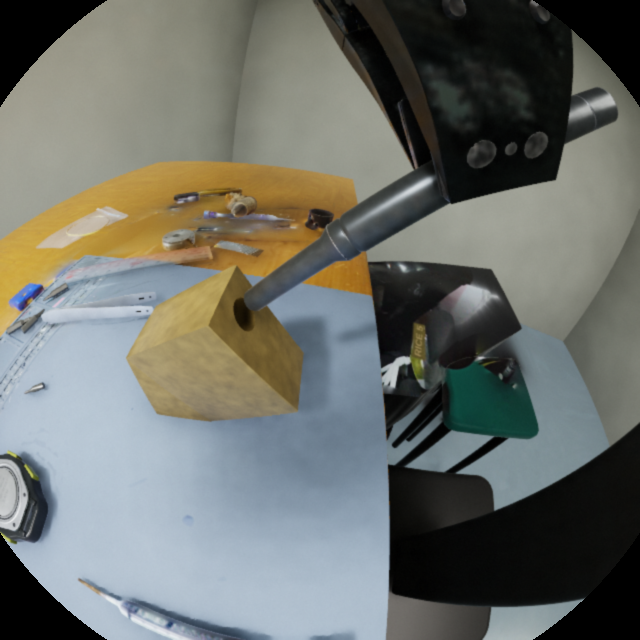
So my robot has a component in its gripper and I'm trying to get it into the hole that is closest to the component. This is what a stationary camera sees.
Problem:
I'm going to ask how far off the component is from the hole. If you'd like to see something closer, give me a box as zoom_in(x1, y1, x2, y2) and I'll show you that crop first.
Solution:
zoom_in(150, 170, 400, 420)
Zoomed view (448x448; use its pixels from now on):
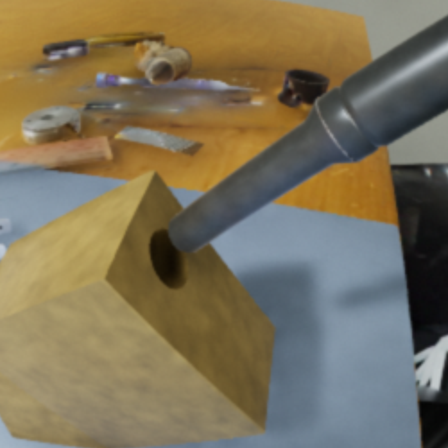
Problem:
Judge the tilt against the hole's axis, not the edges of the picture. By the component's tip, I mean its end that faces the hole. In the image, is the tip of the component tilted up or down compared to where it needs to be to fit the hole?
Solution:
down
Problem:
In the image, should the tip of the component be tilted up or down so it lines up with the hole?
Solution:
up
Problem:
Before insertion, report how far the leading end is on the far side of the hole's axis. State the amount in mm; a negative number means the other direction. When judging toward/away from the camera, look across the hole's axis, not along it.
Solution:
-3
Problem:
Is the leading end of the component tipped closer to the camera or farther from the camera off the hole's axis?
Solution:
farther
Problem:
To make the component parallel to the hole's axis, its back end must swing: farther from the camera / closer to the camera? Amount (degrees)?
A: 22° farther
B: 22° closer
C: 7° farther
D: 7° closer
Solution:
C
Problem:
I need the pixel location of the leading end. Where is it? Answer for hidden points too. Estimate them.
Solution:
(180, 237)
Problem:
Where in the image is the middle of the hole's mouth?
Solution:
(169, 258)
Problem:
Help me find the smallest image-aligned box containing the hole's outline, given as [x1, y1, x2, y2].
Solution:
[149, 228, 188, 289]
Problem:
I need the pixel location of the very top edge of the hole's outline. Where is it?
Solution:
(159, 228)
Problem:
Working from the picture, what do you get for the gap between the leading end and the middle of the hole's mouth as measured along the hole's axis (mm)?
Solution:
5 mm
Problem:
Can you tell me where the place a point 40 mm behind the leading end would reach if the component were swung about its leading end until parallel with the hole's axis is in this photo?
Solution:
(426, 152)
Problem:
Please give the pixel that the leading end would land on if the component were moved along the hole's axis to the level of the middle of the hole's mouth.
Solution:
(154, 247)
